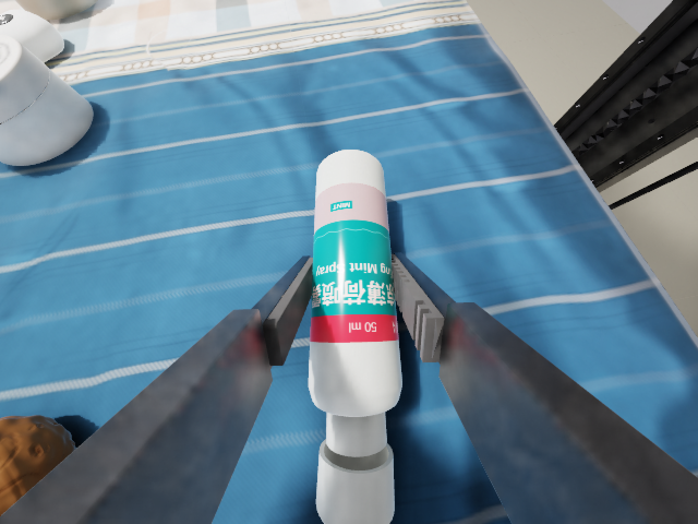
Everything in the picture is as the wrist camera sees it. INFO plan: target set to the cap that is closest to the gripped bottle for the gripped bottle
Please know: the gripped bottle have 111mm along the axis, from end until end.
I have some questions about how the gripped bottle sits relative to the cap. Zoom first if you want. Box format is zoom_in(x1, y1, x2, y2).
zoom_in(180, 174, 530, 524)
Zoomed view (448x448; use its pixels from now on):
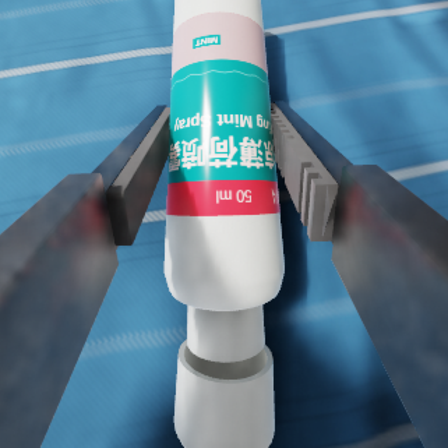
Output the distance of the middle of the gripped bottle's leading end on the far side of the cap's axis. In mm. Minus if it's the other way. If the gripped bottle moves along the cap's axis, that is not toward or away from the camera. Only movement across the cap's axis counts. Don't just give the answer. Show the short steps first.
Leading end at [225, 339], cap at [225, 352]
Gap along the axis ≈ 2.7 mm
Pushed straight in, it lands at [225, 352]
Its miss has a component of 0.2 px away from the camera
Scale that way ≈ 2.11 px/mm
Offset = 0.2 / 2.11 = 0.1 mm
=> 0.1
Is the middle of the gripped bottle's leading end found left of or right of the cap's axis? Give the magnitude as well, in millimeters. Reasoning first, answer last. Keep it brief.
Leading end at [225, 339], cap at [225, 352]
Gap along the axis ≈ 2.7 mm
Pushed straight in, it lands at [225, 352]
Its miss has a component of 0.4 px right
Scale that way ≈ 3.8 px/mm
Offset = 0.4 / 3.8 = 0.1 mm
=> right, 0.1 mm
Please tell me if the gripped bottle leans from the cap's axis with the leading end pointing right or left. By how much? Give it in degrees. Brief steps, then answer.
Leading end at [225, 339]
50 mm back along its center line: [221, 152]
If it were straight, that would be at [229, 152]
The difference has a component of 8.2 px left
At about 3.06 px/mm, that's 8.2 / 3.06 = 2.7 mm
Its back end leans asin(2.7 / 50) = 3° that way, so its leading end points right
=> right, 3°
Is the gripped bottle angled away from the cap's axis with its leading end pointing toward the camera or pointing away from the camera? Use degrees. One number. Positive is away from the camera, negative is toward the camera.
0
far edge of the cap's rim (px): [225, 332]
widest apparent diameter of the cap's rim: 84 px
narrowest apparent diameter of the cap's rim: 46 px
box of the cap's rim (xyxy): [183, 332, 267, 379]
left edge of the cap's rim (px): [184, 349]
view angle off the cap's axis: 66°
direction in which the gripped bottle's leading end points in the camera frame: [0.02, 0.95, -0.32]
